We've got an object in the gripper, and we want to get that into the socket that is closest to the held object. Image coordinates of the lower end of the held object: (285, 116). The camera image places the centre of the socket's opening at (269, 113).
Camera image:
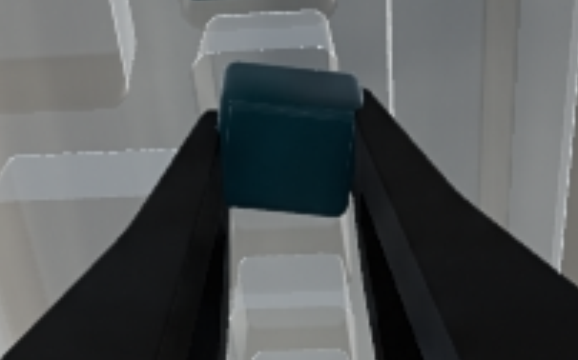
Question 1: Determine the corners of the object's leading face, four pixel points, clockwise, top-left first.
(226, 54), (360, 68), (342, 175), (215, 162)
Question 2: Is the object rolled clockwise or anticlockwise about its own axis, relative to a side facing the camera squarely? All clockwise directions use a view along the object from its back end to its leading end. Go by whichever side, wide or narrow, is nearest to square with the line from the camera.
Clockwise
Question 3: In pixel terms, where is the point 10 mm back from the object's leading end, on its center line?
(286, 163)
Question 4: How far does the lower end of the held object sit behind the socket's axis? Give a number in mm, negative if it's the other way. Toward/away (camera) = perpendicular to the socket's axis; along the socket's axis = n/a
0
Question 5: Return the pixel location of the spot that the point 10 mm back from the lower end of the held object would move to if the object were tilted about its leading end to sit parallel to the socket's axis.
(286, 165)
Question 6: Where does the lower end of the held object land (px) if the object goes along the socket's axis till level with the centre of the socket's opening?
(285, 113)
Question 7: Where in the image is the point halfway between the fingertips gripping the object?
(286, 128)
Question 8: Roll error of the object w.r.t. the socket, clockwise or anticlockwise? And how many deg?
Clockwise, 11°
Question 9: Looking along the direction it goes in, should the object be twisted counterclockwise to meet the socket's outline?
Yes.
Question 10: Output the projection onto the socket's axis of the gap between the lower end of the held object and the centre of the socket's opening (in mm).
1 mm
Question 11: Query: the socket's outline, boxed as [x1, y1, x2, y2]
[189, 47, 344, 173]
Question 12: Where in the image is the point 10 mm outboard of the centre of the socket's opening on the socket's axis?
(268, 162)
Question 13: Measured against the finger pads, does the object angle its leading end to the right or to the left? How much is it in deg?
Right, 2°
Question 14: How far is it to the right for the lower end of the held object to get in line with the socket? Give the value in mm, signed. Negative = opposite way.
-3
